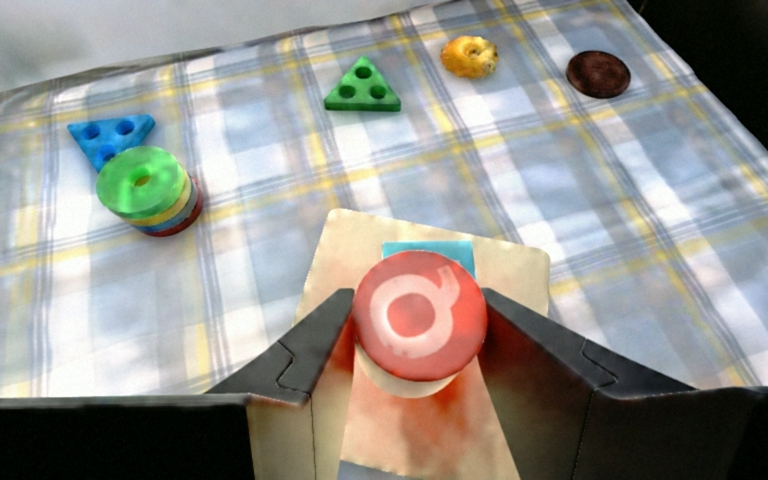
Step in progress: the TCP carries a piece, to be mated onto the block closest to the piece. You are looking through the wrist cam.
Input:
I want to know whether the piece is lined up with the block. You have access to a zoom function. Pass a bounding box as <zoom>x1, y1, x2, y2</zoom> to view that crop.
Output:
<zoom>290, 120, 650, 480</zoom>
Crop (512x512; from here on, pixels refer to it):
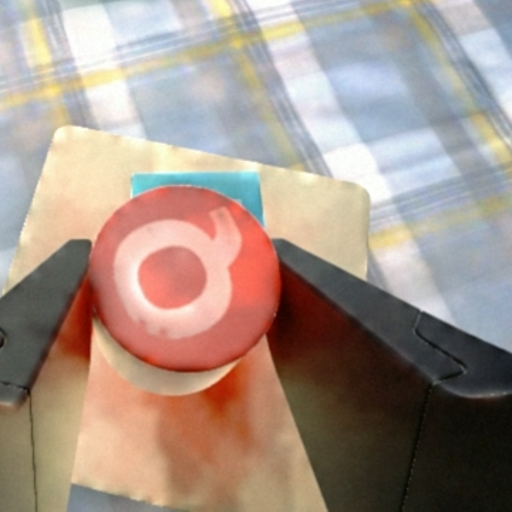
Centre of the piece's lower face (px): (169, 314)
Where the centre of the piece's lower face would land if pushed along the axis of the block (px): (168, 318)
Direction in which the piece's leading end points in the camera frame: [-0.04, 0.45, 0.89]

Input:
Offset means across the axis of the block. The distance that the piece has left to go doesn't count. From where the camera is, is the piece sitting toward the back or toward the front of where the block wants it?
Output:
front
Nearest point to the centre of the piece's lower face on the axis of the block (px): (201, 226)
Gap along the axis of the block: 0.28 cm
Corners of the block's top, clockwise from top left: (130, 170), (259, 168), (276, 297), (133, 300)
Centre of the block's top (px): (199, 231)
